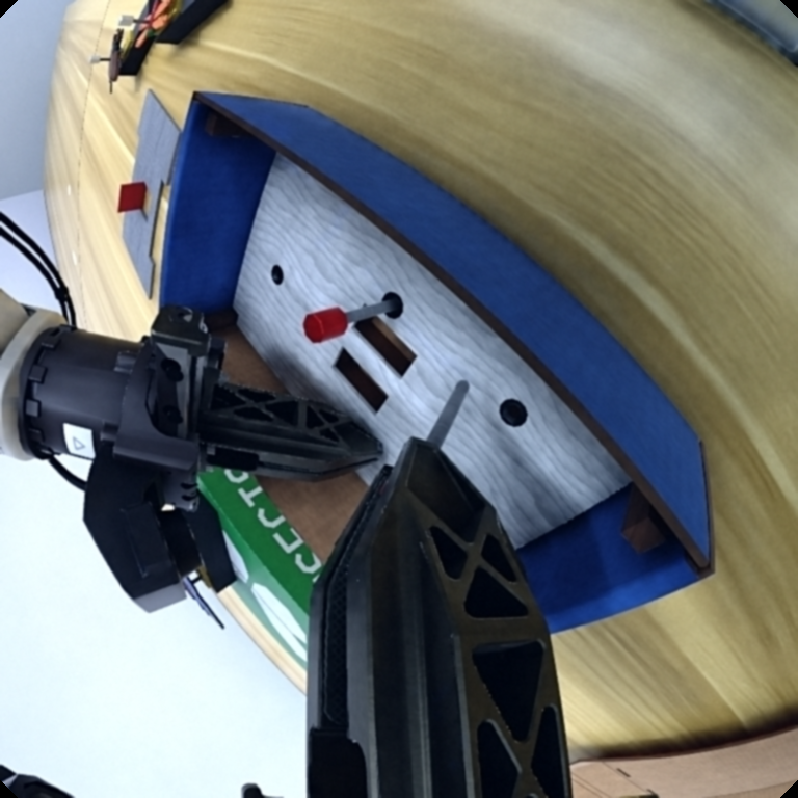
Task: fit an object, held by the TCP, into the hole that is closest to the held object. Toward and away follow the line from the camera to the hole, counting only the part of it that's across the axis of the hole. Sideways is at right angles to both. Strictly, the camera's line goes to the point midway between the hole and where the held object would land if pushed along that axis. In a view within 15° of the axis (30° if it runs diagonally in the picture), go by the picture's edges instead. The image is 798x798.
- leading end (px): [465, 382]
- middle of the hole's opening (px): [513, 412]
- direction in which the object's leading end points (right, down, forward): [0.37, -0.49, 0.79]
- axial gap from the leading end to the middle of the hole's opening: 14.4 mm
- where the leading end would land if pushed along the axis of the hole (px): [485, 367]
